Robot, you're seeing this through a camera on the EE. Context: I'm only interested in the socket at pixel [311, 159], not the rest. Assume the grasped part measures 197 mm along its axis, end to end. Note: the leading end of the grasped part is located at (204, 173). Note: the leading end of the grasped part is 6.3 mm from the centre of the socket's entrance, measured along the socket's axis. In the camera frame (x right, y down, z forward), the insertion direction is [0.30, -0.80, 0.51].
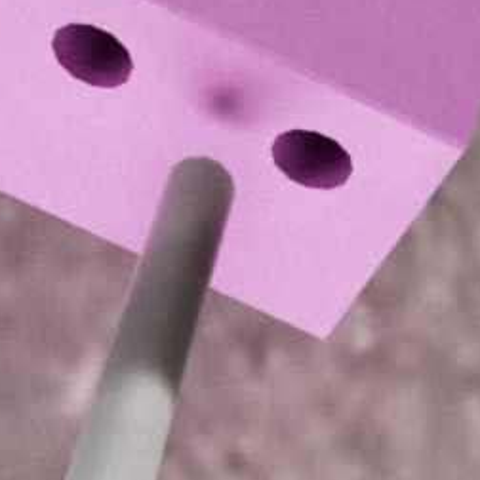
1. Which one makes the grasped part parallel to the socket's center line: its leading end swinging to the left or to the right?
Right
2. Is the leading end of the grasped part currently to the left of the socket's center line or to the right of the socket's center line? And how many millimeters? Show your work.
Leading end at (204, 173), socket at (311, 159)
Gap along the axis ≈ 6.3 mm
Pushed straight in, it lands at (230, 112)
Its miss has a component of 93.3 px to the left
Scale that way ≈ 13.06 px/mm
Offset = 93.3 / 13.06 = 7.1 mm
So: Left, 7.1 mm
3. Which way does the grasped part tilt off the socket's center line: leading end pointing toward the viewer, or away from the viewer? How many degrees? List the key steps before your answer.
If it were straight, the grasped part would be seen about 53° from end-on
It's seen about 42° from end-on
Its rear end leans 53 - 42 = 11° toward the viewer, so its leading end points away from the viewer
So: Away, 11°
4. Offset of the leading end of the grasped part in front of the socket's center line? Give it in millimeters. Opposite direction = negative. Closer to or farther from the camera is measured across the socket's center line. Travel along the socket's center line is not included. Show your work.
Leading end at (204, 173), socket at (311, 159)
Gap along the axis ≈ 6.3 mm
Pushed straight in, it lands at (230, 112)
Its miss has a component of 13.0 px toward the viewer
Scale that way ≈ 8.17 px/mm
Offset = 13.0 / 8.17 = 1.6 mm
So: 1.6
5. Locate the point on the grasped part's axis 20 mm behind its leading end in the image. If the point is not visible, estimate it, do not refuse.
(146, 365)
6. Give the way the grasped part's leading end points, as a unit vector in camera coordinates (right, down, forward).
[0.18, -0.72, 0.67]
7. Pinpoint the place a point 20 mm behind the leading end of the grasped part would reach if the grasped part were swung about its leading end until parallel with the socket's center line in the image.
(113, 389)
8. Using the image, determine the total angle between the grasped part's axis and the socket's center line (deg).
12°
